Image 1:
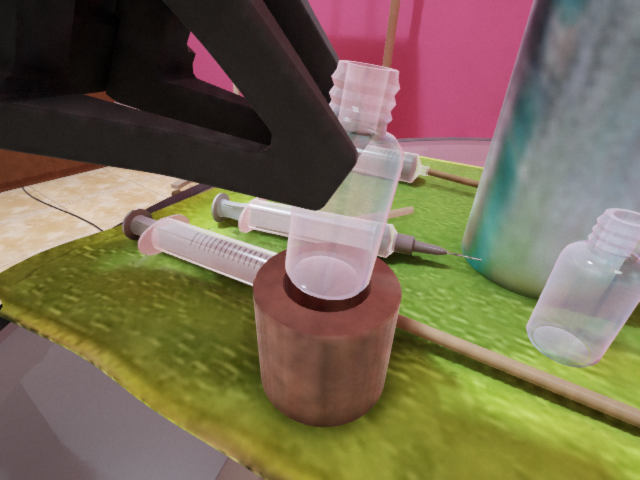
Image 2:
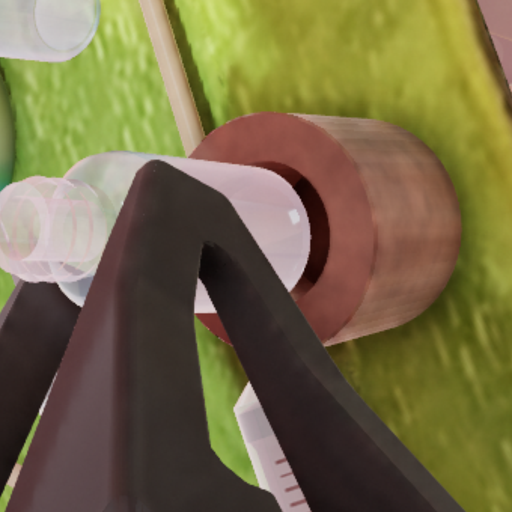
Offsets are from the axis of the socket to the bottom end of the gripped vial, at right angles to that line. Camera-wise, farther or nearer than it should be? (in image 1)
Farther
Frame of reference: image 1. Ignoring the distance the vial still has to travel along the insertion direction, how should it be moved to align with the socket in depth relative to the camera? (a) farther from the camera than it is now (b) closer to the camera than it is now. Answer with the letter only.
b
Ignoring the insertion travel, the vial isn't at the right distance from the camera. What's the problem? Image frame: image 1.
It's too far from the camera.
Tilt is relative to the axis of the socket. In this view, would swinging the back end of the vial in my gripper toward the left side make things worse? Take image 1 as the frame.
No
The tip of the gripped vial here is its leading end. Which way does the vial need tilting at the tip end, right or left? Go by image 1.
Right
